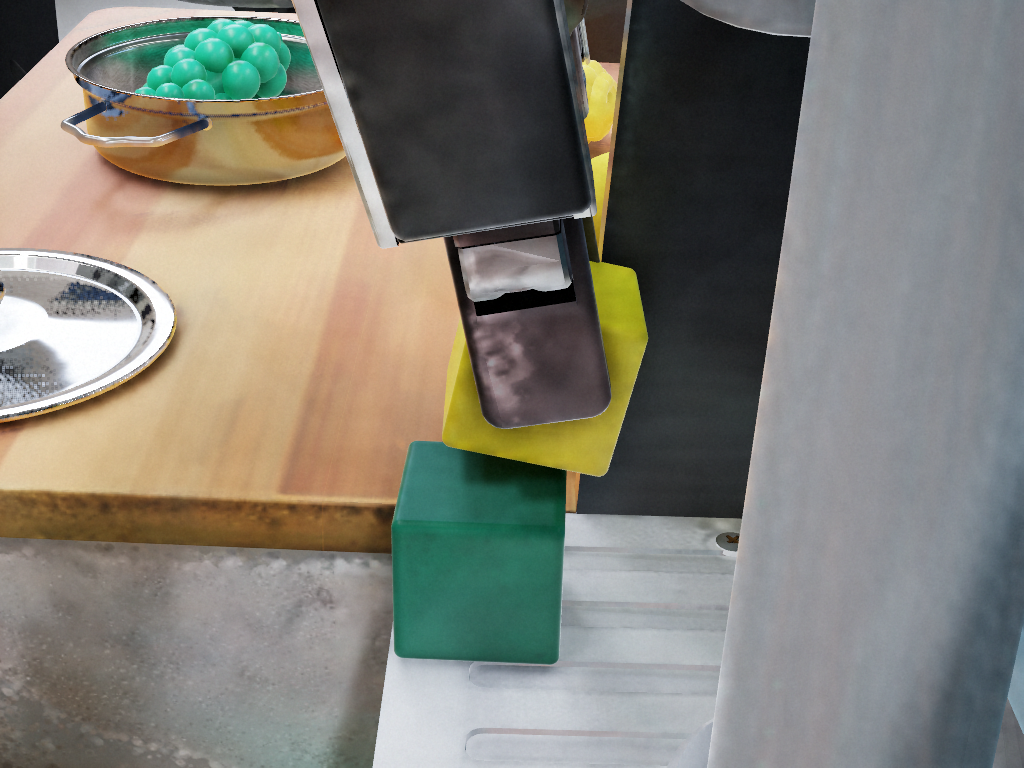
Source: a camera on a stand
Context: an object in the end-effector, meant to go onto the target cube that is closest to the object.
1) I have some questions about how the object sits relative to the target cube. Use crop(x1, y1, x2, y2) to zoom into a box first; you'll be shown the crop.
crop(310, 300, 760, 750)
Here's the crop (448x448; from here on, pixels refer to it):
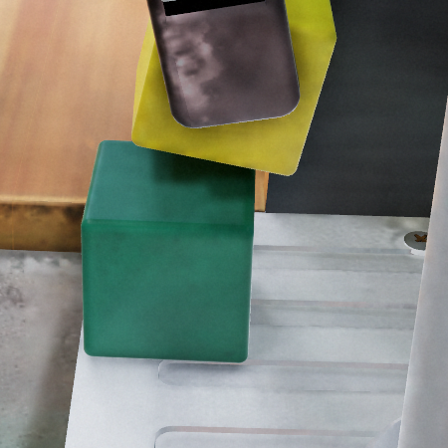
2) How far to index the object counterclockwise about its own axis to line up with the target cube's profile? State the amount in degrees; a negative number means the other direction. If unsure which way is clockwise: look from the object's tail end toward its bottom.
-2.2
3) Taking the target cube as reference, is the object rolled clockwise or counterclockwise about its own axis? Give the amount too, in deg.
Counterclockwise, 2.2 degrees
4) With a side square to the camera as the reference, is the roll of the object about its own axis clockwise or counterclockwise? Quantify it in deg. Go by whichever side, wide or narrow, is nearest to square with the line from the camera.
Counterclockwise, 7.1 degrees
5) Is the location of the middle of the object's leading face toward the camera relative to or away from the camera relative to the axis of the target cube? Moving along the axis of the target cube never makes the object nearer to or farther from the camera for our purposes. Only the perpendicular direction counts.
Away
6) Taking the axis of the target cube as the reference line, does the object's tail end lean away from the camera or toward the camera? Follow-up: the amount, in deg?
Away, 0.7 degrees
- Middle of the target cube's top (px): [173, 179]
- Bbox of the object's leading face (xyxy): [128, 72, 294, 181]
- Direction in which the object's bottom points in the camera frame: [-0.22, 0.87, 0.45]
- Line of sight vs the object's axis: 61.9 degrees
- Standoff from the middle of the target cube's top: 5.0 mm
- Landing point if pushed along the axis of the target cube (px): [210, 147]
